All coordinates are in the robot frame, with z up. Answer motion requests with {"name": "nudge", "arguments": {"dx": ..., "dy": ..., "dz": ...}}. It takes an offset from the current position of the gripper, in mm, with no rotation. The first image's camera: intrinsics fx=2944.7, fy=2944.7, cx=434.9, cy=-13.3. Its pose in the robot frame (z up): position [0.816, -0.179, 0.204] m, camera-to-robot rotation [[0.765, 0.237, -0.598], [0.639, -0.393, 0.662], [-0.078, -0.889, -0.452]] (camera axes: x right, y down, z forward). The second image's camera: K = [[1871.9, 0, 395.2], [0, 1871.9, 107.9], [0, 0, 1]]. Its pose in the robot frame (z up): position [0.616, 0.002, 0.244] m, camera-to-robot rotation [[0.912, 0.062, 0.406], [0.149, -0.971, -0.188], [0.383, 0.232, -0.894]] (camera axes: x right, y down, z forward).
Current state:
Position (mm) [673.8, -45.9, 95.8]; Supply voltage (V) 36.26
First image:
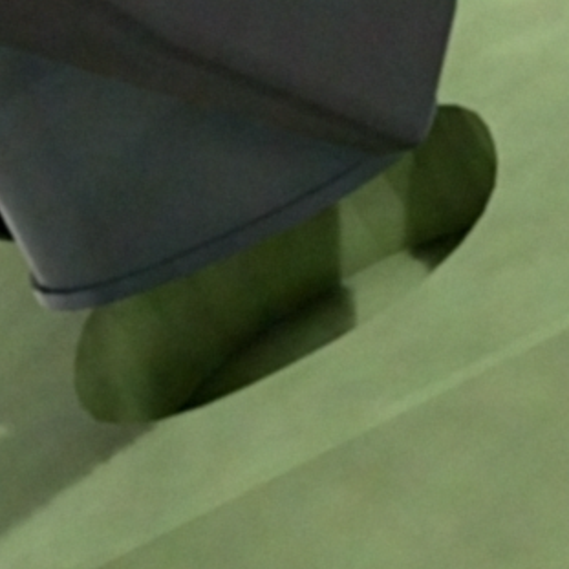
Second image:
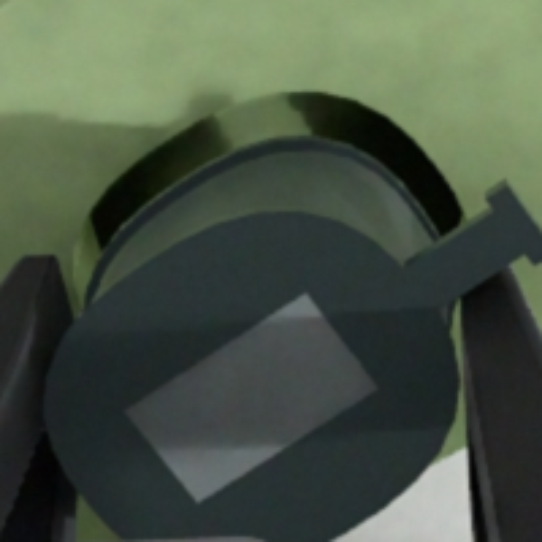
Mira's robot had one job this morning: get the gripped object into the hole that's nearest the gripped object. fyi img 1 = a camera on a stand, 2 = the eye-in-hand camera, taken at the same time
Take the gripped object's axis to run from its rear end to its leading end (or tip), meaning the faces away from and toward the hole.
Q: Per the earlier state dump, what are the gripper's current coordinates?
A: [673.8, -45.9, 95.8]
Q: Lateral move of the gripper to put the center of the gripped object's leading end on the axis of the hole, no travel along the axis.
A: {"name": "nudge", "arguments": {"dx": -0.1, "dy": 0.1, "dz": 0.0}}
